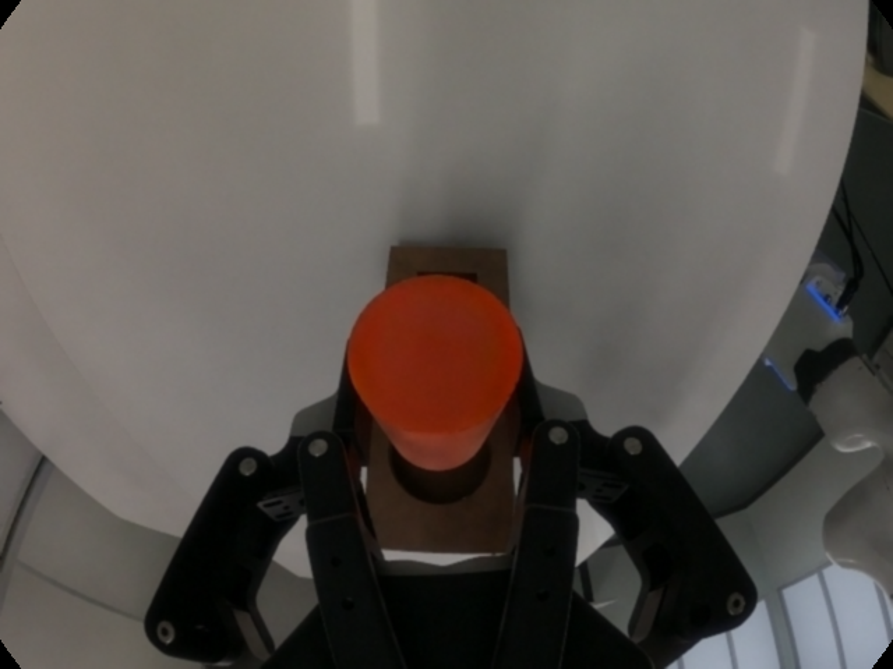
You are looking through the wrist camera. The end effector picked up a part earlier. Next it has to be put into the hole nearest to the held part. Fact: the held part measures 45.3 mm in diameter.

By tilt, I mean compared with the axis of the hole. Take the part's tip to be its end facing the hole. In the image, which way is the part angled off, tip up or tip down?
Tip down
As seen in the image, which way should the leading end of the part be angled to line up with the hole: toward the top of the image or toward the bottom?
top
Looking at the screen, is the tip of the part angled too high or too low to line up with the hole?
Too low
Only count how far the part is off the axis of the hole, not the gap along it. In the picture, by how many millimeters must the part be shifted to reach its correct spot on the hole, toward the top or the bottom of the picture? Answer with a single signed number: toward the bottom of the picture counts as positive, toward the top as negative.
+14.5 mm
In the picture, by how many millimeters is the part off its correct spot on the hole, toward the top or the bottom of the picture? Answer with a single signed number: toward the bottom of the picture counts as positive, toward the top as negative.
-14.5 mm
